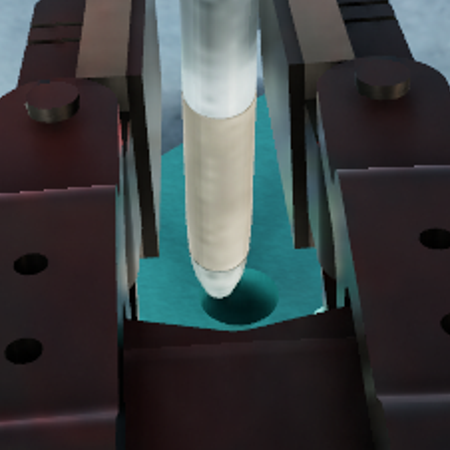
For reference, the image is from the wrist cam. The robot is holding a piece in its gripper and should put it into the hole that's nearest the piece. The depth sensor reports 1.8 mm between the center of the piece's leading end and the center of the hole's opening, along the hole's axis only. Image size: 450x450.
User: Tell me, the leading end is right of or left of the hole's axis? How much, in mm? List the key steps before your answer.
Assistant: Leading end at (218, 286), hole at (239, 295)
Gap along the axis ≈ 1.8 mm
Pushed straight in, it lands at (219, 294)
Its miss has a component of 19.6 px left
Scale that way ≈ 5.91 px/mm
Offset = 19.6 / 5.91 = 3.3 mm
Final answer: 3.3 mm left
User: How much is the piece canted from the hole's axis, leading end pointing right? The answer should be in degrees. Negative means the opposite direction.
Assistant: -2
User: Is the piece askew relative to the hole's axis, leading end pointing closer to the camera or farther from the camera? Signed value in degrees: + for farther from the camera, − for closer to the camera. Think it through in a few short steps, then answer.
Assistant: If it were straight, the piece would be seen about 45° from end-on
It's seen about 29° from end-on
Its back end leans 45 - 29 = 16° closer to the camera, so its leading end points farther from the camera
Final answer: 16
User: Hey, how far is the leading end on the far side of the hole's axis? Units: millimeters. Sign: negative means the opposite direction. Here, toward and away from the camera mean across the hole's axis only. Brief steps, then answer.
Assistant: Leading end at (218, 286), hole at (239, 295)
Gap along the axis ≈ 1.8 mm
Pushed straight in, it lands at (219, 294)
Its miss has a component of 2.5 px farther from the camera
Scale that way ≈ 4.31 px/mm
Offset = 2.5 / 4.31 = 0.6 mm
Final answer: 0.6
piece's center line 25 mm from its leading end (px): (218, 207)
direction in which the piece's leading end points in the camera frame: [0.04, 0.65, 0.76]
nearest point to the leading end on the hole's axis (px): (238, 287)
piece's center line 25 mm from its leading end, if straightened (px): (211, 172)
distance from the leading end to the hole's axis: 3.4 mm
